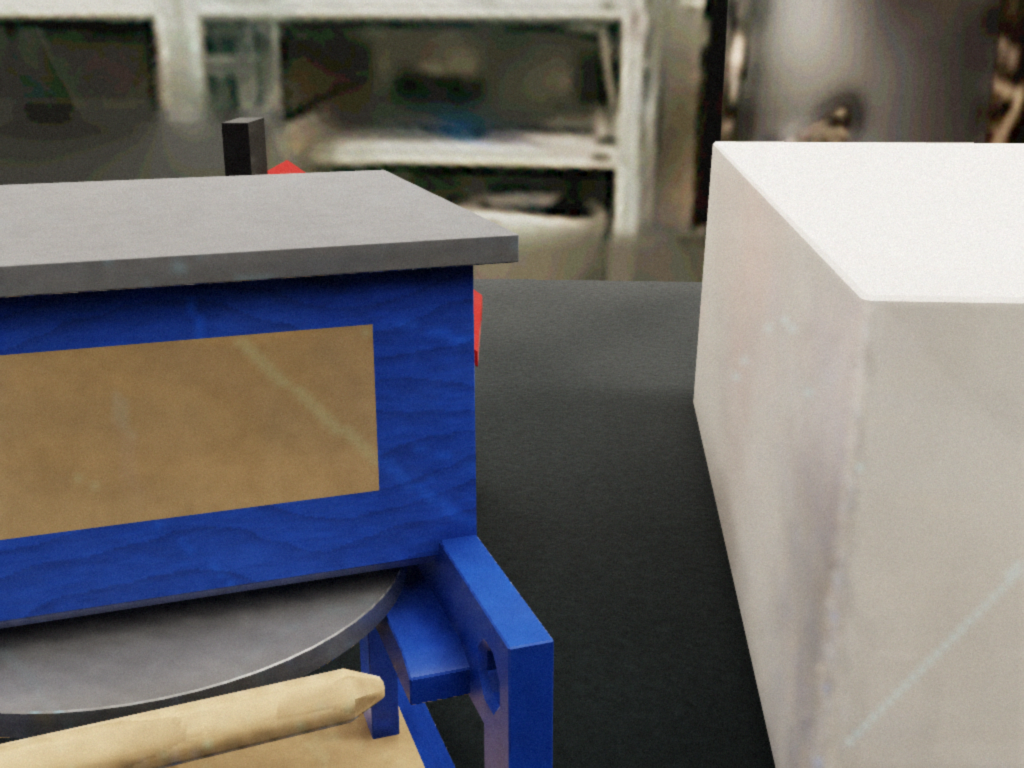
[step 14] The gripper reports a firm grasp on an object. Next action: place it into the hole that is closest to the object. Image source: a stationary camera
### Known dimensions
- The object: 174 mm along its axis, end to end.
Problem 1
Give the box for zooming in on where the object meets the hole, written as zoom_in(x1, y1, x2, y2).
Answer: zoom_in(170, 308, 630, 768)
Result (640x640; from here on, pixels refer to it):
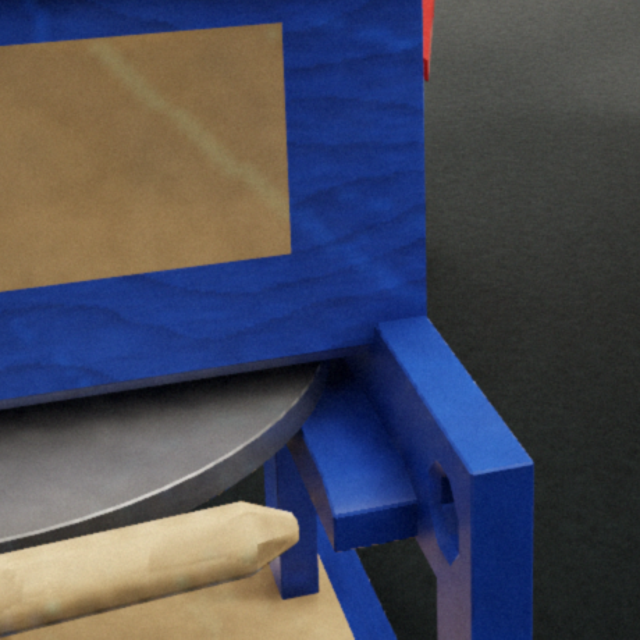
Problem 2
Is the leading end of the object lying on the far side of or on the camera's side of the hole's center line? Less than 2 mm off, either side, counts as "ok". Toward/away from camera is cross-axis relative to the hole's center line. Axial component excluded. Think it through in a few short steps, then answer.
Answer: Leading end at [295, 527], hole at [443, 512]
Gap along the axis ≈ 19.0 mm
Pushed straight in, it lands at [449, 497]
Its miss has a component of 8.3 px towards the camera
Scale that way ≈ 2.08 px/mm
Offset = 8.3 / 2.08 = 4.0 mm
Final answer: camera's side
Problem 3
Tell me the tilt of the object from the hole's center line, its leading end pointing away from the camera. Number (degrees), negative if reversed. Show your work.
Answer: If it were straight, the object would be seen about 81° from end-on
It's seen about 73° from end-on
Its back end leans 81 - 73 = 8° towards the camera, so its leading end points away from the camera
Final answer: 8
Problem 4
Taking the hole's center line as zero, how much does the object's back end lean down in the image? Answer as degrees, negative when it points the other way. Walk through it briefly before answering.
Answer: Leading end at [295, 527]
20 mm back along its center line: [125, 567]
If it were straight, that would be at [121, 562]
The difference has a component of 5.8 px down in the image
At about 9.21 px/mm, that's 5.8 / 9.21 = 0.6 mm
Its back end leans asin(0.6 / 20) = 2° that way, so its leading end points up in the image
Final answer: 2
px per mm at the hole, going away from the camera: 2.0
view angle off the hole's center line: 76°
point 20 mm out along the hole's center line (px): [283, 544]
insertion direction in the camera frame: [0.95, -0.11, 0.31]
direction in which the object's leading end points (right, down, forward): [0.89, -0.10, 0.44]
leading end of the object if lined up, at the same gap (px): [292, 542]
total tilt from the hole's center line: 8°
